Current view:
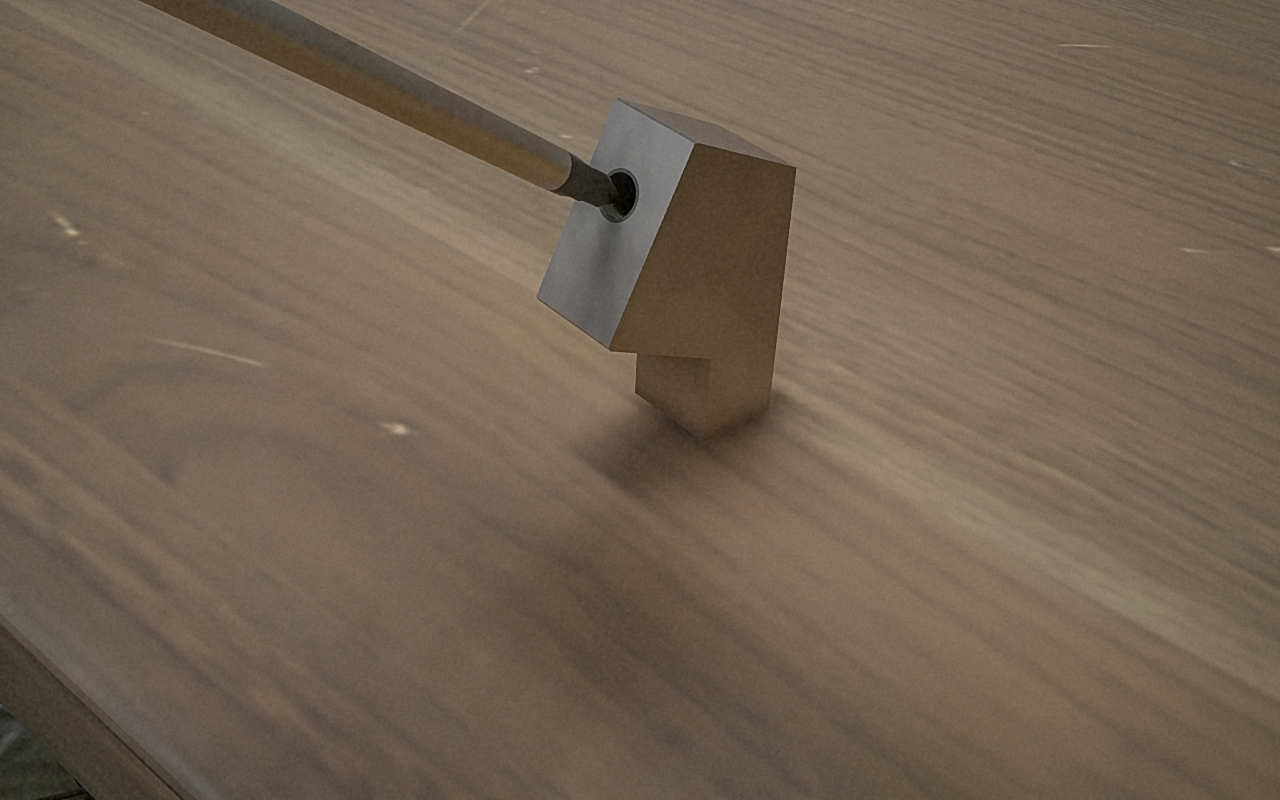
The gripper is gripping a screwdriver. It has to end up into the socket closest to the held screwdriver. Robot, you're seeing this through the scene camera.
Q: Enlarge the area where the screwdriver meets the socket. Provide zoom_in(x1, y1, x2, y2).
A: zoom_in(490, 100, 660, 270)
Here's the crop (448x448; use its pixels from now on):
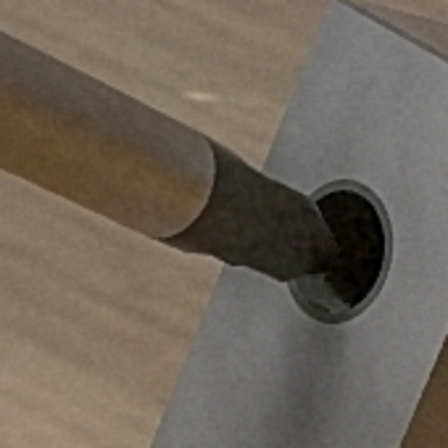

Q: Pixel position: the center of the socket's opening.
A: (337, 252)

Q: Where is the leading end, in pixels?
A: (328, 259)

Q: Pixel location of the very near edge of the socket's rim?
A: (383, 260)

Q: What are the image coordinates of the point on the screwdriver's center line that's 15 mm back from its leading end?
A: (155, 176)

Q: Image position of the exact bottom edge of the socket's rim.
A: (325, 313)

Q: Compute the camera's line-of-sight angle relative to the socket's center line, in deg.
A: 42.0°

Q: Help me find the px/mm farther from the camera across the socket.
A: 13.8

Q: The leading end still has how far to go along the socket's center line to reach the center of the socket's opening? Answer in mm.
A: 0.2 mm

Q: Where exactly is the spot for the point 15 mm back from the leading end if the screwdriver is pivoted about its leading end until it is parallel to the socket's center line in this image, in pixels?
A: (133, 222)

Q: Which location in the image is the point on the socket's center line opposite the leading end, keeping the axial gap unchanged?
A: (334, 251)

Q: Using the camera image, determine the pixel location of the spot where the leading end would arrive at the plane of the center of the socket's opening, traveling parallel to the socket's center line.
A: (330, 260)

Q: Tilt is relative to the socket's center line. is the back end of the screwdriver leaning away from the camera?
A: no

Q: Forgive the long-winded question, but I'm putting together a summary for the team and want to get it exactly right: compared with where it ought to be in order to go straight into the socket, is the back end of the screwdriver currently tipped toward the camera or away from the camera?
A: Toward

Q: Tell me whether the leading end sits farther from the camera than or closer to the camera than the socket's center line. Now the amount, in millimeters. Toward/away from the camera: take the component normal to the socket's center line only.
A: Farther, 0.4 mm

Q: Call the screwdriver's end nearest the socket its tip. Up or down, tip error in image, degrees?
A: Down 9.4°
